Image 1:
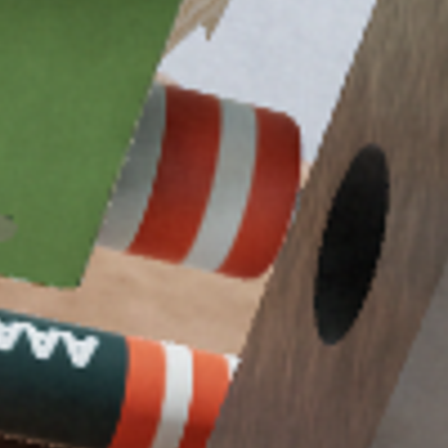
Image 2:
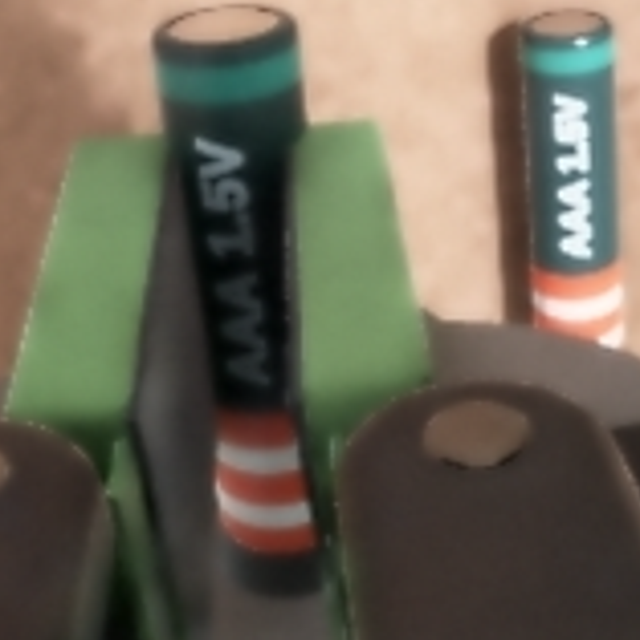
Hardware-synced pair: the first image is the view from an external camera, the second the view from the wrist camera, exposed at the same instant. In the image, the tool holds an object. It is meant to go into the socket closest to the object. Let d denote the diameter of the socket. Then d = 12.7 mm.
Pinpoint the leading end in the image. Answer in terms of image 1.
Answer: (293, 202)

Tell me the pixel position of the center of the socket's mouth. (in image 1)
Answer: (350, 244)

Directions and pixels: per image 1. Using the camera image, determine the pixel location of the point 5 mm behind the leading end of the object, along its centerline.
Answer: (214, 184)

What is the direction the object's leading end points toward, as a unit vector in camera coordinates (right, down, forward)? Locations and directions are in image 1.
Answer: [0.89, 0.22, 0.40]

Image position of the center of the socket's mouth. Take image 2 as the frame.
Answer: (292, 549)

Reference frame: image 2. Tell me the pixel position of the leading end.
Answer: (287, 525)

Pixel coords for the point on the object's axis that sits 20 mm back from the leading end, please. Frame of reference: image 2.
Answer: (259, 325)

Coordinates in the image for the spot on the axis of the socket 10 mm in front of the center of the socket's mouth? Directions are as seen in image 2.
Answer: (279, 460)

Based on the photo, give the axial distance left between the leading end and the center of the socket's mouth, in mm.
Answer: 4.4

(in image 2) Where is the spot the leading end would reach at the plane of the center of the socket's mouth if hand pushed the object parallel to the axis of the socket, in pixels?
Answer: (293, 563)

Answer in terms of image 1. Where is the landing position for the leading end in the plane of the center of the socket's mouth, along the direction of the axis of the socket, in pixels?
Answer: (361, 219)

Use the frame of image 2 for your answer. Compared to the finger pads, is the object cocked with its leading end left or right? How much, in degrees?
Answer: 0°

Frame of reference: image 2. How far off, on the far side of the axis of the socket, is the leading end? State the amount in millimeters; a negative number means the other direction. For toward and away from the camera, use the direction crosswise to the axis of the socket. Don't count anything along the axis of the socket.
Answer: -2.0

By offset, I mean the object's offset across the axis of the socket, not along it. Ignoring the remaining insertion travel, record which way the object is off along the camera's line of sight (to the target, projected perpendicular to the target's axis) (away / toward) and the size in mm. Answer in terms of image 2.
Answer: Toward, 2.0 mm

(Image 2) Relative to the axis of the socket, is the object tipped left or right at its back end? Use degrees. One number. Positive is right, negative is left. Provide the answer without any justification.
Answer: 0

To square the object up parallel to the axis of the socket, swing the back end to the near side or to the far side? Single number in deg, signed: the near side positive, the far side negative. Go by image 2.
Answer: 0

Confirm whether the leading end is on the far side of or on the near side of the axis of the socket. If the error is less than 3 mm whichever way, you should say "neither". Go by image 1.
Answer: neither
